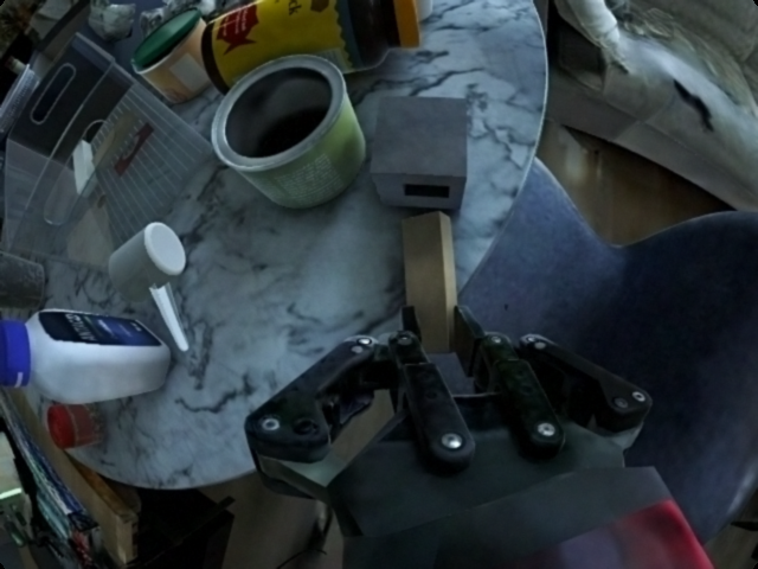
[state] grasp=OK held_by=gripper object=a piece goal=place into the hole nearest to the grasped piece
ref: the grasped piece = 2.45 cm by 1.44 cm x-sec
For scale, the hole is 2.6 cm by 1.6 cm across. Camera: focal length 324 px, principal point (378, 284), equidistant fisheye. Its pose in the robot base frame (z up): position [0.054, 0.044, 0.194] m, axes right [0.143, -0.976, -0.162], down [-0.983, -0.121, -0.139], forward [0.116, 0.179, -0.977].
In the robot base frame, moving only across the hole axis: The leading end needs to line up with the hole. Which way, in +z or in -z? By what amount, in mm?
+z, 7.8 mm
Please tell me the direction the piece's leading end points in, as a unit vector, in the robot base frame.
[0.98, 0.18, 0.02]
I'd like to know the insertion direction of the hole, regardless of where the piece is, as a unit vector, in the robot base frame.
[1.00, 0.04, 0.00]
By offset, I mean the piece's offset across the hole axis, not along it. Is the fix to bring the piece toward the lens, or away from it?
Toward the lens, 7.8 mm.
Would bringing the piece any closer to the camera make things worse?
No
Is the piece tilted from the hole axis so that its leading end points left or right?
Left
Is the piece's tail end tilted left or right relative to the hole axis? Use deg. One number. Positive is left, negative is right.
-8
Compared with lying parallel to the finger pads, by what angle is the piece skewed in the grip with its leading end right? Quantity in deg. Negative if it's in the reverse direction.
-3
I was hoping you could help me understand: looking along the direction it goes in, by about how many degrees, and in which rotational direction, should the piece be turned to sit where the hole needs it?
27° clockwise
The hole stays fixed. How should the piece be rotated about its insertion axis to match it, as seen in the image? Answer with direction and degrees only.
clockwise 27 degrees
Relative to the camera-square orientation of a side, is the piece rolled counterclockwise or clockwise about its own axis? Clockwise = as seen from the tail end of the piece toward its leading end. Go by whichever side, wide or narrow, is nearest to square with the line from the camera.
Counterclockwise
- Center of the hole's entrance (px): (426, 191)
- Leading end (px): (425, 218)
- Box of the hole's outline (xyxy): [401, 183, 449, 197]
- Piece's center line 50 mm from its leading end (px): (431, 305)
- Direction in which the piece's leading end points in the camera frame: [-0.04, -0.99, 0.13]
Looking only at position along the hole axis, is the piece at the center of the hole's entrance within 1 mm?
No
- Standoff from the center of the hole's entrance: 13.6 mm
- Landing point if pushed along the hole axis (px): (427, 196)
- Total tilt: 8°
